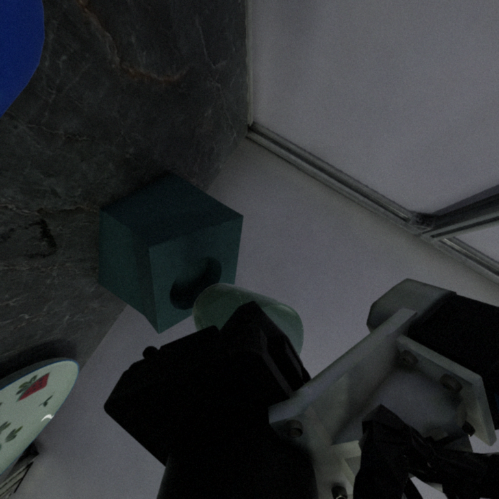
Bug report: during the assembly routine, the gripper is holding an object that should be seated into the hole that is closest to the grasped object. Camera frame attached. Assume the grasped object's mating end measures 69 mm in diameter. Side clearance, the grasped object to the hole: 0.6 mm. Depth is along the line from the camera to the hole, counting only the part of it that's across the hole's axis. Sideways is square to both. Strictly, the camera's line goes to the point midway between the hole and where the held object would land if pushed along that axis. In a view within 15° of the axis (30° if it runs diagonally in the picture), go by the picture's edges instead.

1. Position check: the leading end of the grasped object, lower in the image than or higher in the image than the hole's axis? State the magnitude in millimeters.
Lower, 4.7 mm

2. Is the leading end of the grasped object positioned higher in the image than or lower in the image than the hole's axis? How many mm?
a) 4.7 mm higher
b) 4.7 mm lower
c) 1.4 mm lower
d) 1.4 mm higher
b

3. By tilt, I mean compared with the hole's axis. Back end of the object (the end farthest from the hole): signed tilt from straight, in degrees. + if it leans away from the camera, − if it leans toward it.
-26°

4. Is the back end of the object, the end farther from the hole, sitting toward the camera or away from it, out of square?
Toward the camera

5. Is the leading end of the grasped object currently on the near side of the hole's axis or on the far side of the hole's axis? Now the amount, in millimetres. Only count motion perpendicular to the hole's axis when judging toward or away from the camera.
Far side, 16.1 mm

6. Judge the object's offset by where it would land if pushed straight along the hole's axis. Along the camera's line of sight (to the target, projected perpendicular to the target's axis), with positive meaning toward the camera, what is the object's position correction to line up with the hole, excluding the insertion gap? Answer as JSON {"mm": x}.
{"mm": 16.1}

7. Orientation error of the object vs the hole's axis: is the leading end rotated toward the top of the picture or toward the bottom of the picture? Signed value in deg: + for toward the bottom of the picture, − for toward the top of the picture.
1
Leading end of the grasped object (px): (217, 308)
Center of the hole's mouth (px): (197, 283)
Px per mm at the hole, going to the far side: 0.5
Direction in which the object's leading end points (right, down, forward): [-0.53, -0.19, 0.83]
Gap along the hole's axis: 31.2 mm
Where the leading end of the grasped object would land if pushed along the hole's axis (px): (200, 292)
